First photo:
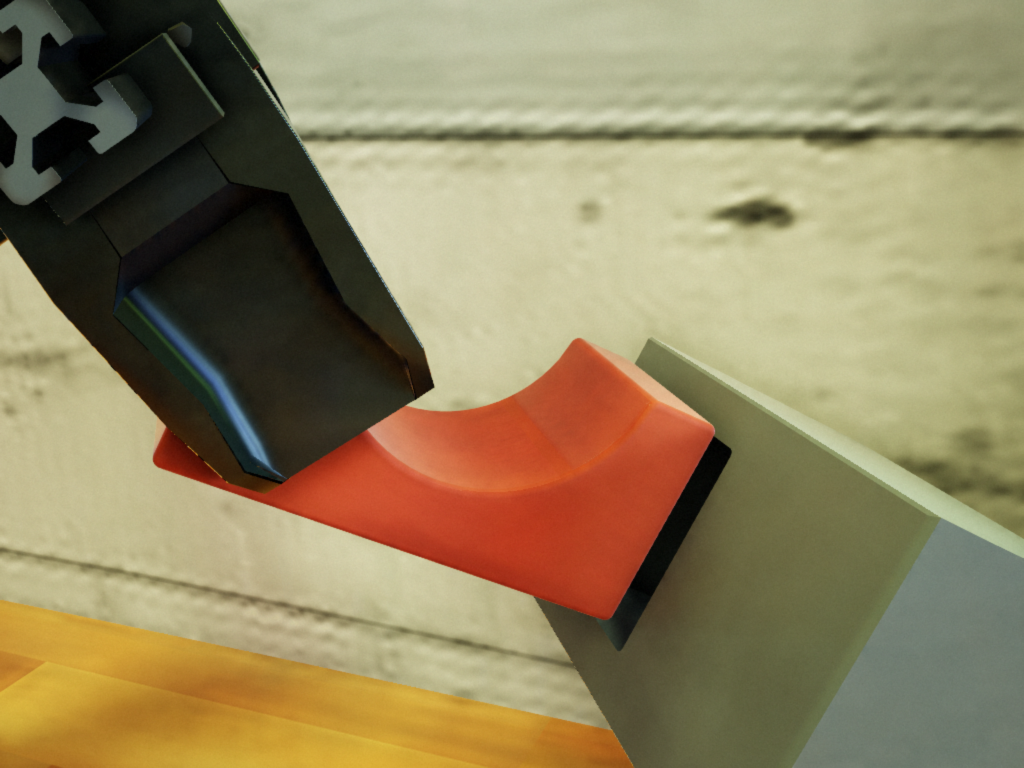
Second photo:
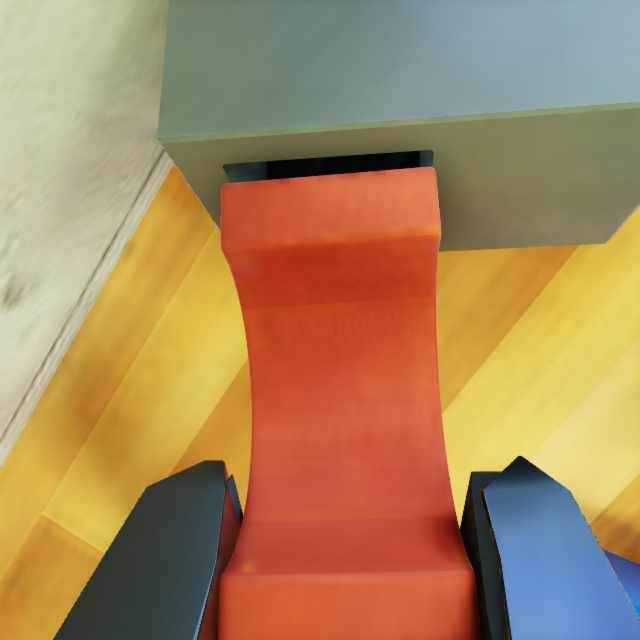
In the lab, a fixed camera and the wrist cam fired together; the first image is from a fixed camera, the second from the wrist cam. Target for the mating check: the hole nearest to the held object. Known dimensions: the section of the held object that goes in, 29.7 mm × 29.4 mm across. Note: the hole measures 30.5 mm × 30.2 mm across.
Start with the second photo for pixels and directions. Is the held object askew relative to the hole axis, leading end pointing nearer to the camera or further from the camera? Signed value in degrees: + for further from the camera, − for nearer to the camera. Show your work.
If it were straight, the held object would be seen about 64° from end-on
It's seen about 64° from end-on
Its back end leans 64 - 64 = 0°
Answer: 0

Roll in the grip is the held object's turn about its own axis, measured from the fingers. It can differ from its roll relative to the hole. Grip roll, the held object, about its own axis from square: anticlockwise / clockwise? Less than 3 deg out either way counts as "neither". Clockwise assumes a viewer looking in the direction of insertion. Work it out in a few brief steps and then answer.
Across its leading end, its midline runs from (243, 224) to (427, 210)
Square in the fingers, that would run from (242, 224) to (427, 211)
So it's rolled about 1° anticlockwise
Answer: neither

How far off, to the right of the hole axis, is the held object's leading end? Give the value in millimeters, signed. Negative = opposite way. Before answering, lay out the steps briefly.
Leading end at (333, 217), hole at (335, 206)
Gap along the axis ≈ 3.4 mm
Pushed straight in, it lands at (333, 198)
Its miss has a component of 1.9 px to the left
Scale that way ≈ 6.08 px/mm
Offset = 1.9 / 6.08 = 0.3 mm
Answer: -0.3

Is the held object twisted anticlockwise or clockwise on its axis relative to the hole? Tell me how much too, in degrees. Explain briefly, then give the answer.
Across its leading end, its midline runs from (243, 224) to (427, 210)
Matched to the hole, that would run from (243, 225) to (427, 209)
So it's rolled about 1° clockwise
Answer: 1 deg clockwise

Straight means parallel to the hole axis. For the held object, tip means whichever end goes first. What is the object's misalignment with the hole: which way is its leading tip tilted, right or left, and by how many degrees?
Left, 2 degrees

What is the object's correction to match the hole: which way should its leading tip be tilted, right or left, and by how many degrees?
Right, 2 degrees

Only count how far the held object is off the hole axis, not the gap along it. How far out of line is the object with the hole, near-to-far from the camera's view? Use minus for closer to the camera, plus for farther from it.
-2.7 mm

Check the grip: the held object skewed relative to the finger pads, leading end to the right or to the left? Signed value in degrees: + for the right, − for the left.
-2

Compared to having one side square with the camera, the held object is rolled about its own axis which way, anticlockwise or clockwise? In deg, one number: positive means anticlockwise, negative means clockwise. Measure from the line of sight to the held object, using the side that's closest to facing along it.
+3

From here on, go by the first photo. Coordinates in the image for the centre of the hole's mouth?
(633, 508)

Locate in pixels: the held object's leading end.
(622, 482)

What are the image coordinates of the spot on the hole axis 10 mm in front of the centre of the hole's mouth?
(574, 482)

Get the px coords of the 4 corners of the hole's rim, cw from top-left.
(644, 384), (733, 450), (619, 654), (552, 554)

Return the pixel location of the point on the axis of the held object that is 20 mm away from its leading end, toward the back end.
(499, 431)

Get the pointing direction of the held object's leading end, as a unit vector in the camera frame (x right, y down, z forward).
[0.85, 0.37, 0.37]

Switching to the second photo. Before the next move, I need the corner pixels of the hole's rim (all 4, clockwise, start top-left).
(221, 164), (434, 149), (424, 238), (265, 246)

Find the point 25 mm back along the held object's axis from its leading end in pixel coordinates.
(341, 371)

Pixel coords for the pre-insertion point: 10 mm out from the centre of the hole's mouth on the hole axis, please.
(336, 262)

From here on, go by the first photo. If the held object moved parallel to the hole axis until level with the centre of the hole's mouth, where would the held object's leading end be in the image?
(642, 491)
